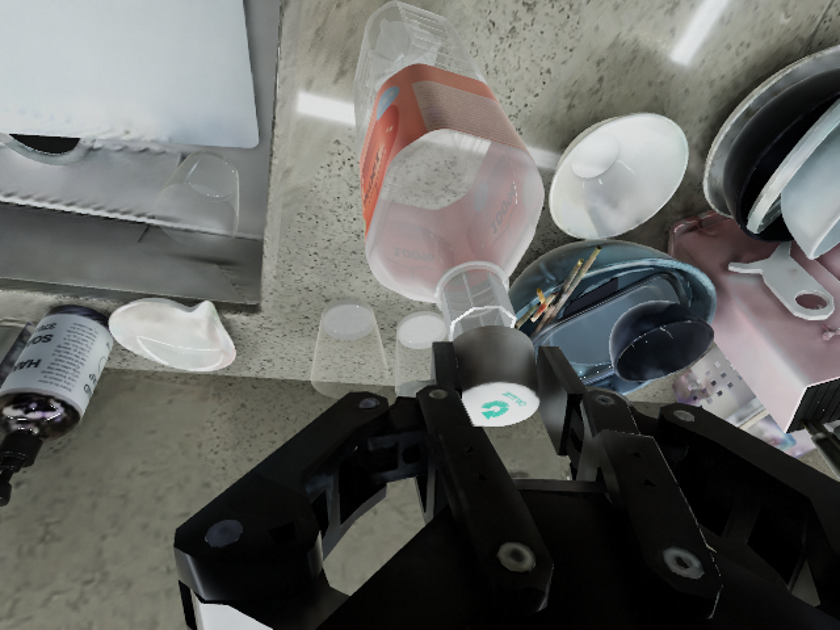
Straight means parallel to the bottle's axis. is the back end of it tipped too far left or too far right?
left
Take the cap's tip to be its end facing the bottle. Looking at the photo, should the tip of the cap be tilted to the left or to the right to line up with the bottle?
To the left.
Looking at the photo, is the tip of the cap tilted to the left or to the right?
To the right.
